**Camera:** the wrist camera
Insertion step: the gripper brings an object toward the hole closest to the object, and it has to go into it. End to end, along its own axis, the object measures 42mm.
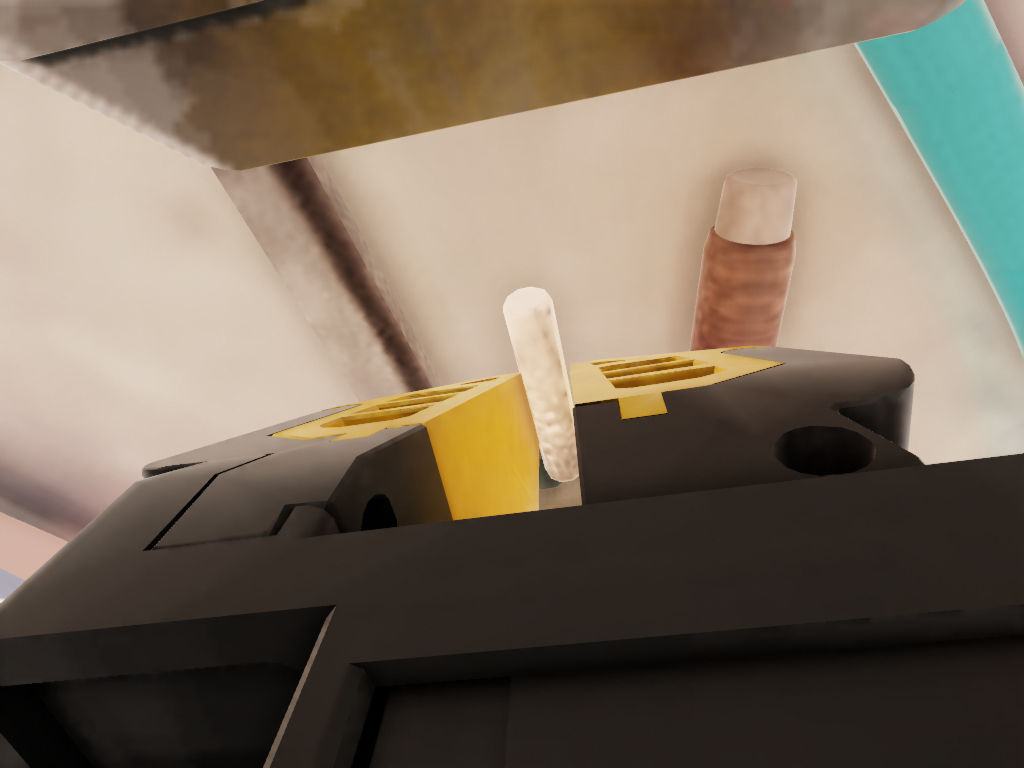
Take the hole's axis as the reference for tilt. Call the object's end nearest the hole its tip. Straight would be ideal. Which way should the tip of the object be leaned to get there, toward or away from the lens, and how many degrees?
Toward the lens, 7°
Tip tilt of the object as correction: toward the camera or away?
As correction, the tip should be tilted 7° toward the camera.
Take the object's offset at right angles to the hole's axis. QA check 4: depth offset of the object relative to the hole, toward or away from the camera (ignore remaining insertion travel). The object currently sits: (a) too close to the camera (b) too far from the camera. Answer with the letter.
a
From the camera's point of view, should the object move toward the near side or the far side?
Toward the far side.
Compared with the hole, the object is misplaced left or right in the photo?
Right
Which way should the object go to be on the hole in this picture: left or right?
left
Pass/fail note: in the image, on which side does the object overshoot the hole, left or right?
Right
